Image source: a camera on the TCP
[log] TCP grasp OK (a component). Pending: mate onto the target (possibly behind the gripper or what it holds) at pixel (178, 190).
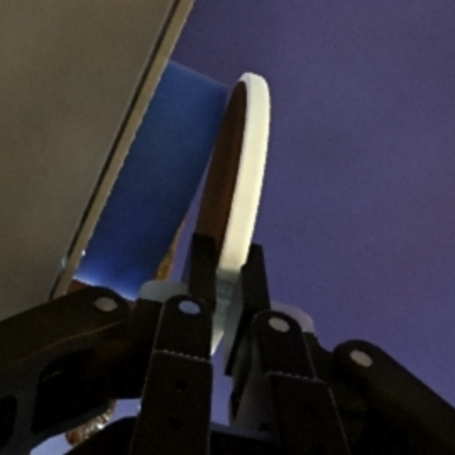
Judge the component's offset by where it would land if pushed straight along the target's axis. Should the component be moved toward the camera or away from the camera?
away from the camera
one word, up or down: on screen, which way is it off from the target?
down
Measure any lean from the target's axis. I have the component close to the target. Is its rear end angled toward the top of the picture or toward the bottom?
Top
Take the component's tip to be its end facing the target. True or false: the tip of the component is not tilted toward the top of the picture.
True
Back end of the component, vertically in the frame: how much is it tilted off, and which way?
10.8°, up
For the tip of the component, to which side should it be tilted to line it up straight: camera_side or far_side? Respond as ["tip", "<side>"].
["tip", "camera_side"]
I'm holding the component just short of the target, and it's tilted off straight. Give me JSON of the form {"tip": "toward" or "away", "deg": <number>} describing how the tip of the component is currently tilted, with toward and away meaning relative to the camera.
{"tip": "away", "deg": 4.7}
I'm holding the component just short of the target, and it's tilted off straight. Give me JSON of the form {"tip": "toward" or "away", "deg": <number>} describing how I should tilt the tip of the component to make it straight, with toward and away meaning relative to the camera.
{"tip": "toward", "deg": 4.7}
